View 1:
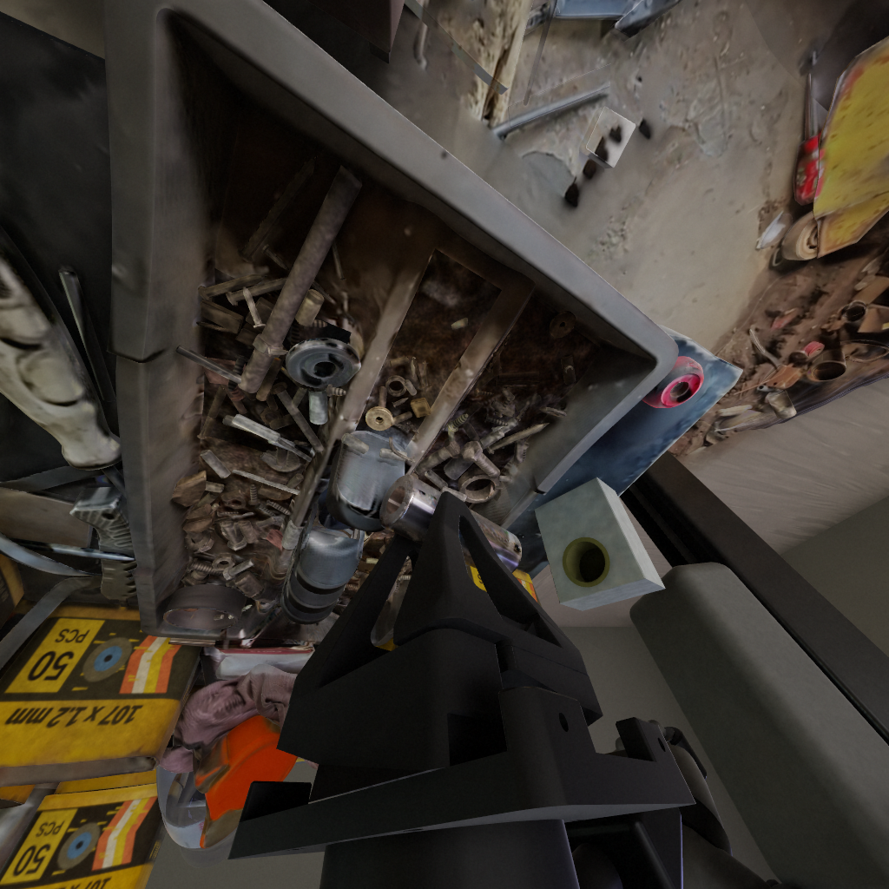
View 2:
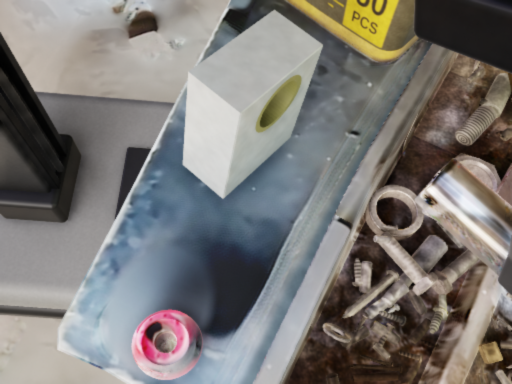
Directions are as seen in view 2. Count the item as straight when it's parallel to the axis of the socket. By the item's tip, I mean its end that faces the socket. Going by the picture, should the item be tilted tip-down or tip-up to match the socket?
tip-down
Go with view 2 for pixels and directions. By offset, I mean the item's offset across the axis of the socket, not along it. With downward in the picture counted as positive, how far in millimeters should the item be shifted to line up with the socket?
+16.8 mm
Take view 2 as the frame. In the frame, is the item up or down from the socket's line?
It's up from the line in the frame.
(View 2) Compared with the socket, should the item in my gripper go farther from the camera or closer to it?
It should go farther from the camera.
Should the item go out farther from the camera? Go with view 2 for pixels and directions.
Yes
